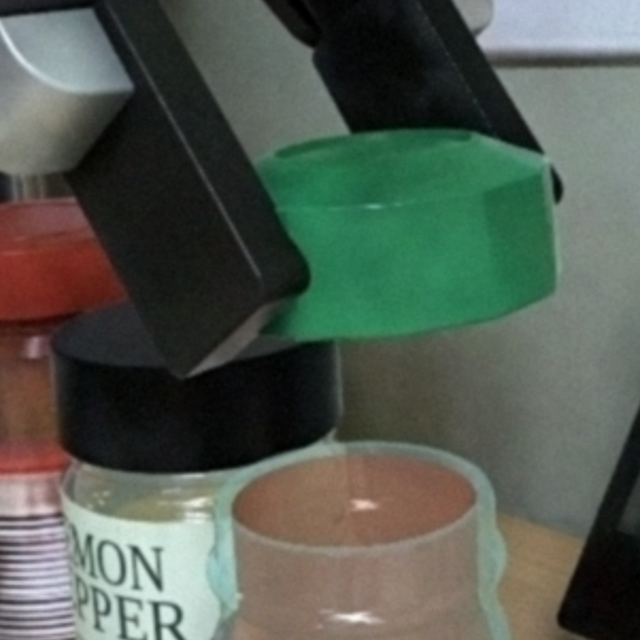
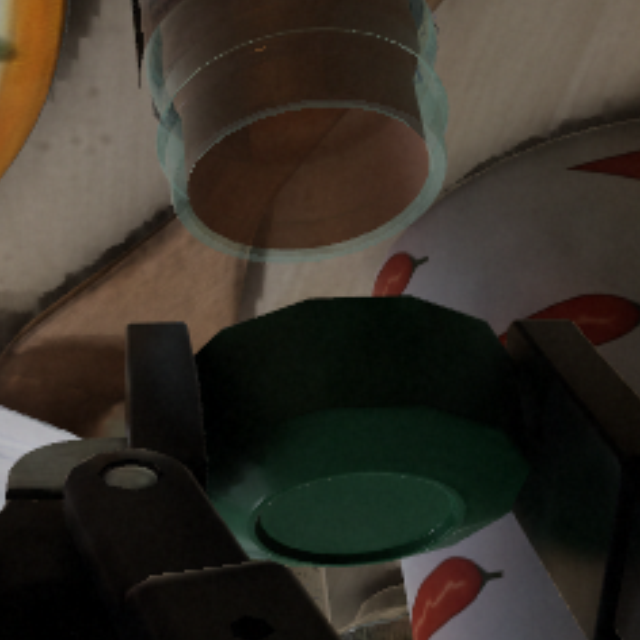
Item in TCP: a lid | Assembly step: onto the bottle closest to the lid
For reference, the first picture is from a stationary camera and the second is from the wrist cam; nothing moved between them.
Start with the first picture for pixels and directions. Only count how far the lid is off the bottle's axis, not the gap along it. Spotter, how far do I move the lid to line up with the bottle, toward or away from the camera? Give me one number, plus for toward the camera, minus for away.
-3 mm
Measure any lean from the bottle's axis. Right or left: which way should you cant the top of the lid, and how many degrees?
Right, 3 degrees
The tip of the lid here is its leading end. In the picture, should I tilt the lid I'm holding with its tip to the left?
Yes
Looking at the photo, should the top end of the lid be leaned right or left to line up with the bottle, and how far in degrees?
Right, 3°
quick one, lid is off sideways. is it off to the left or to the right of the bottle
to the right
